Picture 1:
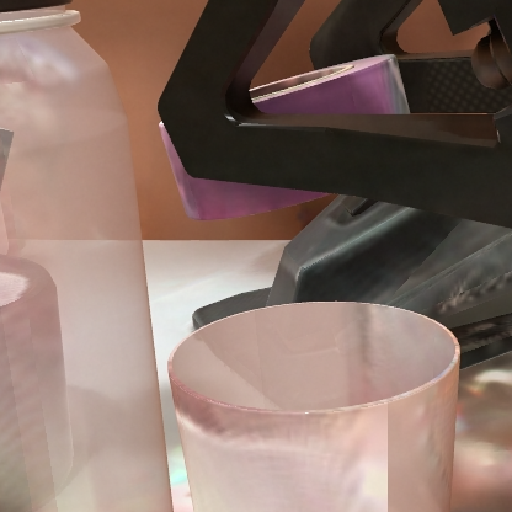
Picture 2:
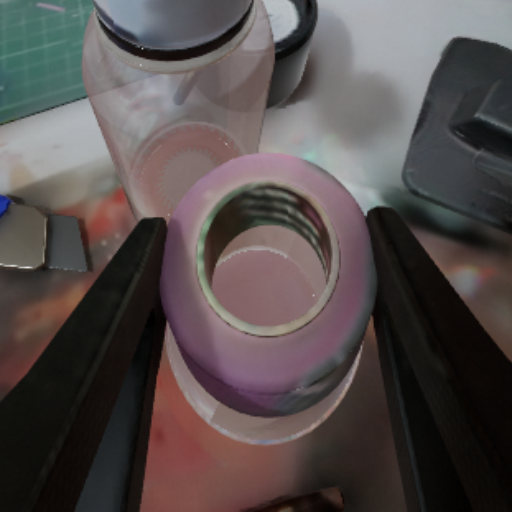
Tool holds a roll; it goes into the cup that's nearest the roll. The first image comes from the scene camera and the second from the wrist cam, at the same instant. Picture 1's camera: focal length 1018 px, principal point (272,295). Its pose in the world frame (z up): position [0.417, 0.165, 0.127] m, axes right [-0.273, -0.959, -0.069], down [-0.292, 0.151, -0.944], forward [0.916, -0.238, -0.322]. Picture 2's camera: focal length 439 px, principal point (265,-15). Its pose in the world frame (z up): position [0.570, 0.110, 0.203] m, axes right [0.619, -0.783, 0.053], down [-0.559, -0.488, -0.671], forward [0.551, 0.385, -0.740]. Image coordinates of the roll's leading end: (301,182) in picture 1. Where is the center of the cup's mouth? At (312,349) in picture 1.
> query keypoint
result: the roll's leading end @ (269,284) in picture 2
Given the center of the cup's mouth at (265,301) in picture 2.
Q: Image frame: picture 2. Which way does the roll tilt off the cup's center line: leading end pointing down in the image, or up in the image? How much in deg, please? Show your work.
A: Leading end at (269,284)
10 mm back along its center line: (268,264)
If it were straight, that would be at (271,275)
The difference has a component of 11.9 px up in the image
At about 5.76 px/mm, that's 11.9 / 5.76 = 2.1 mm
Its back end leans asin(2.1 / 10) = 12° that way, so its leading end points down in the image
So: Down, 12°

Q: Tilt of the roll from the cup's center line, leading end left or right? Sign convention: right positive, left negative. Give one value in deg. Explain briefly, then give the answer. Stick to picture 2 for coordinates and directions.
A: Leading end at (269,284)
10 mm back along its center line: (268,264)
If it were straight, that would be at (271,275)
The difference has a component of 3.4 px left
At about 4.88 px/mm, that's 3.4 / 4.88 = 0.7 mm
Its back end leans asin(0.7 / 10) = 4° that way, so its leading end points right
So: 4

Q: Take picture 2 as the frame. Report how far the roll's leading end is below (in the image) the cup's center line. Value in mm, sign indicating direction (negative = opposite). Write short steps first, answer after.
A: Leading end at (269,284), cup at (265,301)
Gap along the axis ≈ 32.6 mm
Pushed straight in, it lands at (261,303)
Its miss has a component of 2.3 px down in the image
Scale that way ≈ 4.46 px/mm
Offset = 2.3 / 4.46 = 0.5 mm
So: 0.5
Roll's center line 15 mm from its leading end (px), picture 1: (278,99)
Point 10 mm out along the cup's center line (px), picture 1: (309,299)
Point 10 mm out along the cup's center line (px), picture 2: (267,296)
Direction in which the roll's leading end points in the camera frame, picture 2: [0.02, 0.81, 0.59]
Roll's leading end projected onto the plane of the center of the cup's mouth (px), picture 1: (312,351)
